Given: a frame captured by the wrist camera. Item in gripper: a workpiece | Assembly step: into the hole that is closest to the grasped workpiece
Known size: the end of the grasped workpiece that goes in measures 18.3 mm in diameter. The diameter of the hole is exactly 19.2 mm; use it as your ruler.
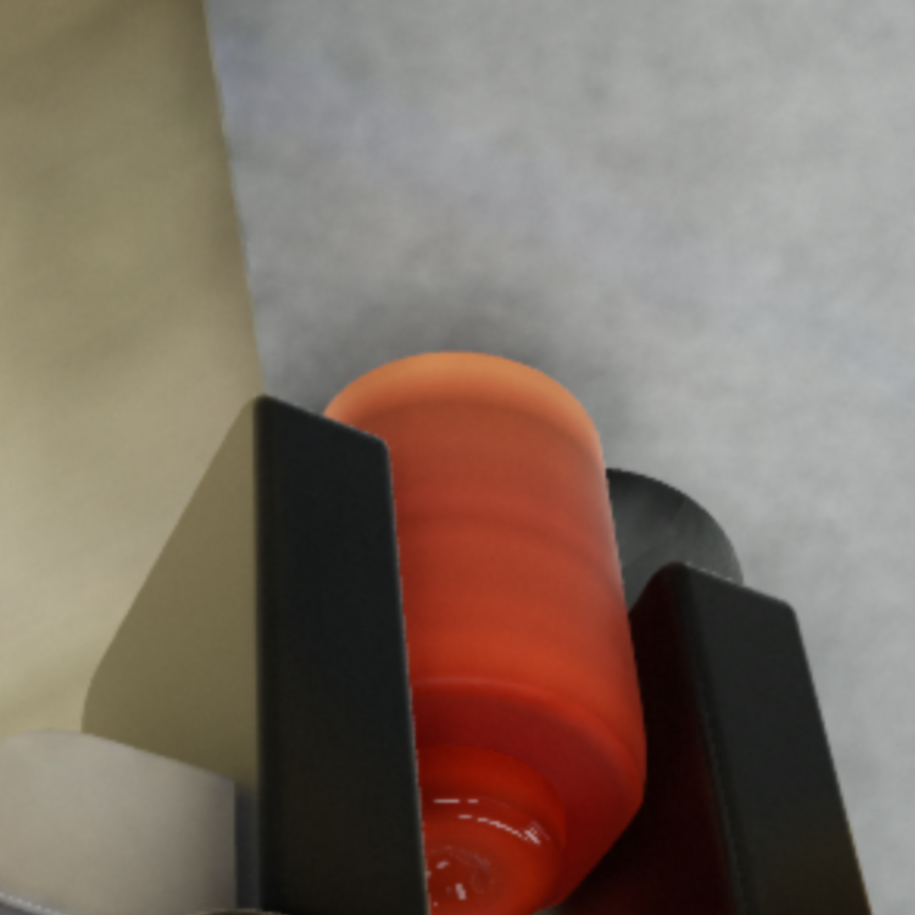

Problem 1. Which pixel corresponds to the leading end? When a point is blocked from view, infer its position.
[455, 456]

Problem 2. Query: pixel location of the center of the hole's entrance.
[576, 614]

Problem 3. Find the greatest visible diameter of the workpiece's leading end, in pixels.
295

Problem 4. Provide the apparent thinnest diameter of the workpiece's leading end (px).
212

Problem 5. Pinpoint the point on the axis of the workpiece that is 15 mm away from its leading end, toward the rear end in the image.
[452, 665]

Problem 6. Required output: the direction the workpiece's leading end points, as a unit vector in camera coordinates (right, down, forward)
[0.02, -0.65, 0.76]

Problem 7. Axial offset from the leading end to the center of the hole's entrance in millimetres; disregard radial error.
2 mm

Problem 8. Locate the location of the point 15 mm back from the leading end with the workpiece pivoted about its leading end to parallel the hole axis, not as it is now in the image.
[485, 610]

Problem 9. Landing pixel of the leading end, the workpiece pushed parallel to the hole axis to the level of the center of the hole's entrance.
[452, 436]

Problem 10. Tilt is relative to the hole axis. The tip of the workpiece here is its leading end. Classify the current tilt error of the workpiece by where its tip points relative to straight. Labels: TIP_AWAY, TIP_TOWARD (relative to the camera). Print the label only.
TIP_TOWARD

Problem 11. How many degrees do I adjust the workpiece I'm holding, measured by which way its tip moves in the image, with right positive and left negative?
-8°

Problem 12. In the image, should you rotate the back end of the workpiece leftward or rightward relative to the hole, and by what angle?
Rightward, 8°

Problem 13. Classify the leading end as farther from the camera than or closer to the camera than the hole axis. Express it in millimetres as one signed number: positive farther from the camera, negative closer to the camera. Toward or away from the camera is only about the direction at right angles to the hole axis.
-13

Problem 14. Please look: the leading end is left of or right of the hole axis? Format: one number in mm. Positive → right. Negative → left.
-5
